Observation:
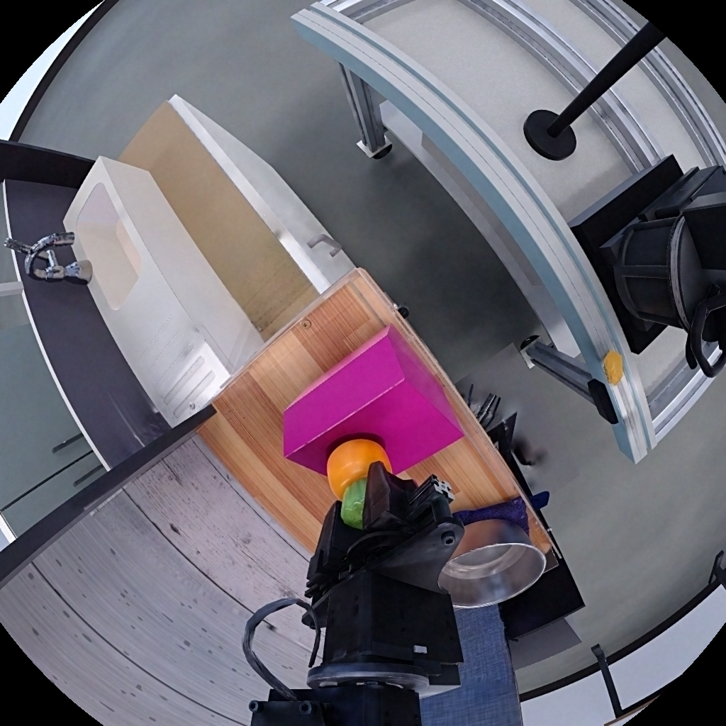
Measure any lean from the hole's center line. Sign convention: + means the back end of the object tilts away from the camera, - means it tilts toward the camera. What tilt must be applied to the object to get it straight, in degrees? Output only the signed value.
+15
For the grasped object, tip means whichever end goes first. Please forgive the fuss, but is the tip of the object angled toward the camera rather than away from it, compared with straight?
No
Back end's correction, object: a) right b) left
b
